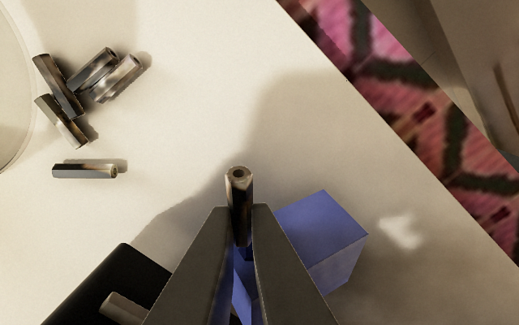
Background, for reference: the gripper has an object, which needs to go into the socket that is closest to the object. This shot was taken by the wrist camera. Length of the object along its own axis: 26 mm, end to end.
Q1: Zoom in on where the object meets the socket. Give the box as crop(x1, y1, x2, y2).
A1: crop(180, 180, 300, 300)
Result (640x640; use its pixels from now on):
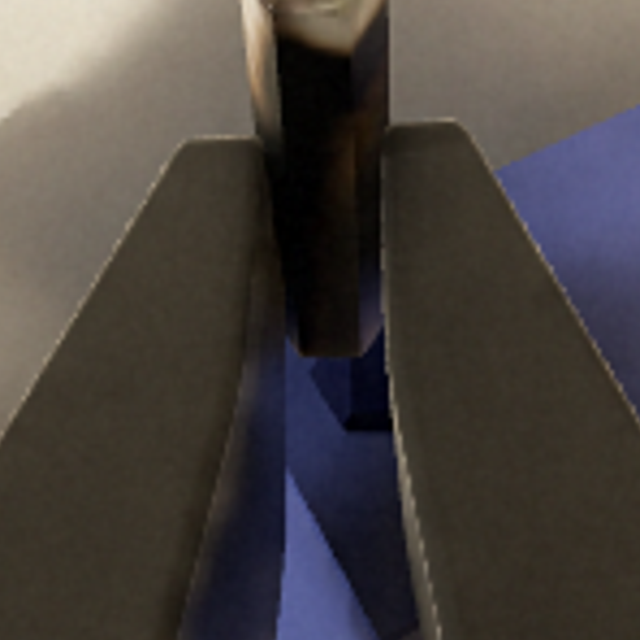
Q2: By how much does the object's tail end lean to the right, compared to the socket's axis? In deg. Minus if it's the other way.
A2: -0.5
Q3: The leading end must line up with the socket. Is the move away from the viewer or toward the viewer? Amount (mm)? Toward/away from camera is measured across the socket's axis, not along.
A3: 1.7 mm toward
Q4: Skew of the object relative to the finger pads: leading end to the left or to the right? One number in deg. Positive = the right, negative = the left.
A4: -2.5
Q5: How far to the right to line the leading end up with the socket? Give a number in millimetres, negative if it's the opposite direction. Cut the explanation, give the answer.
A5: 2.8
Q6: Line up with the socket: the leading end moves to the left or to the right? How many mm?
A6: 2.8 mm right
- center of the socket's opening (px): [385, 371]
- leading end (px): [332, 316]
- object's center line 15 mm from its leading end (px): [322, 133]
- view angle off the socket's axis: 31.7 degrees
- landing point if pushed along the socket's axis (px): [333, 344]
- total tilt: 0.5 degrees
